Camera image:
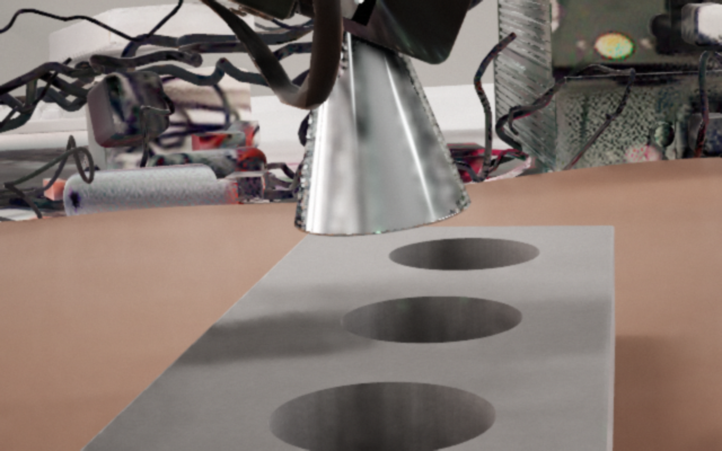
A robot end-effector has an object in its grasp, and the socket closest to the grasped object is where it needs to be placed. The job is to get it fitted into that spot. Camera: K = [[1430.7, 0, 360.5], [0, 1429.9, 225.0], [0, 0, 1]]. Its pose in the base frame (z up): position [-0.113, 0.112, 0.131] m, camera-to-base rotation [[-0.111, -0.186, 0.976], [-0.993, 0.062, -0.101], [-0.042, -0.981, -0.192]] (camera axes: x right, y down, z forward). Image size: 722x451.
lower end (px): (382, 213)
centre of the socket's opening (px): (431, 318)
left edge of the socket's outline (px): (340, 321)
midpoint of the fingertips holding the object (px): (437, 22)
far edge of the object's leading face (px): (382, 195)
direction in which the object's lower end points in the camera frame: [0.13, 0.97, 0.22]
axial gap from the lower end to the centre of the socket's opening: 27.7 mm
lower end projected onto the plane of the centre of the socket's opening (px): (386, 322)
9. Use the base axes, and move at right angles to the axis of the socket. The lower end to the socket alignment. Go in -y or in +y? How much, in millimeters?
11.4 mm -y
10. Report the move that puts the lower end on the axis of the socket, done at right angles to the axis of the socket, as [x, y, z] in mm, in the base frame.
[1.0, -11.4, 0.0]
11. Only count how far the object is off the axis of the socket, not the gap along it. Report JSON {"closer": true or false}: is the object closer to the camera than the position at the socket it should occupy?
{"closer": true}
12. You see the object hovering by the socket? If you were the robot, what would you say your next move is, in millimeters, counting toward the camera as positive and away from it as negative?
-2.5 mm
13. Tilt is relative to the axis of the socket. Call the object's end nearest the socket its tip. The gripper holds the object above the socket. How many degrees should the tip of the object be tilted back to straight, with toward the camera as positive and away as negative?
+1.9°
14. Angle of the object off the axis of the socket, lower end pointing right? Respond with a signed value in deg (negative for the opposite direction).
+5.1
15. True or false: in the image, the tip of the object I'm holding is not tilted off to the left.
True
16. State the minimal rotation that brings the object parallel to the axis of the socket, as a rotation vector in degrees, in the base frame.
[5, 1, 0]
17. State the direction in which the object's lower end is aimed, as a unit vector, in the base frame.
[0.02, -0.09, -1.00]
